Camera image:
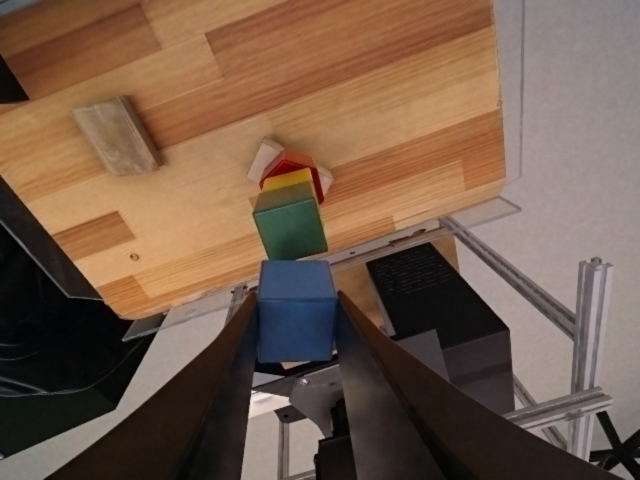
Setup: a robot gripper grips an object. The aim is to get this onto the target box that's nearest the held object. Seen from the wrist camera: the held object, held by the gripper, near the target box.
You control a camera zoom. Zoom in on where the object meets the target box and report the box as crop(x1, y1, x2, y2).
crop(120, 180, 370, 430)
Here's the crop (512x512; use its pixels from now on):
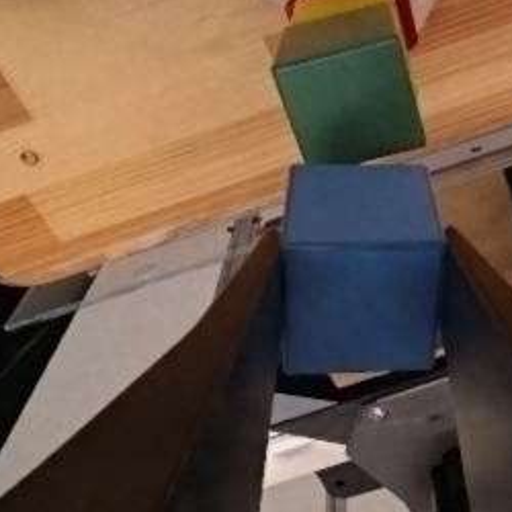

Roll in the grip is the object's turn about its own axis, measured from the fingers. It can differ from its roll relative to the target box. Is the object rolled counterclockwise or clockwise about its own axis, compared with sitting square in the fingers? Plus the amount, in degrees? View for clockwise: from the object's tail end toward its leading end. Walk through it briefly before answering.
Across its leading end, its midline runs from (290, 223) to (423, 222)
Square in the fingers, that would run from (290, 224) to (423, 222)
So it's rolled about 1° clockwise
Answer: 1 degree clockwise

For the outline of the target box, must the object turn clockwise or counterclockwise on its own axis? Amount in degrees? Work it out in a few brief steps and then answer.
Across its leading end, its midline runs from (290, 223) to (423, 222)
Matched to the target box, that would run from (294, 239) to (421, 207)
So it's rolled about 16° clockwise
Answer: 16 degrees counterclockwise

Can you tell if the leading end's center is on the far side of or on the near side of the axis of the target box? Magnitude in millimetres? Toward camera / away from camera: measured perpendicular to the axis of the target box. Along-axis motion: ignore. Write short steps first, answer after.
Leading end at (357, 223), target box at (351, 109)
Gap along the axis ≈ 15.8 mm
Pushed straight on, it lands at (356, 184)
Its miss has a component of 75.4 px to the far side
Scale that way ≈ 3.79 px/mm
Offset = 75.4 / 3.79 = 19.9 mm
Answer: 19.9 mm to the far side

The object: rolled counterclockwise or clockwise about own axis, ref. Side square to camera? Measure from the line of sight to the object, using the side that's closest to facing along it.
Clockwise
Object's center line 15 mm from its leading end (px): (360, 268)
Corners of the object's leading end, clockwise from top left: (289, 162), (428, 162), (418, 277), (292, 279)
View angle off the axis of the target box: 25 degrees
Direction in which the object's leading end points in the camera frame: [-0.10, -0.45, 0.89]
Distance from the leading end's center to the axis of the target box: 19.9 mm
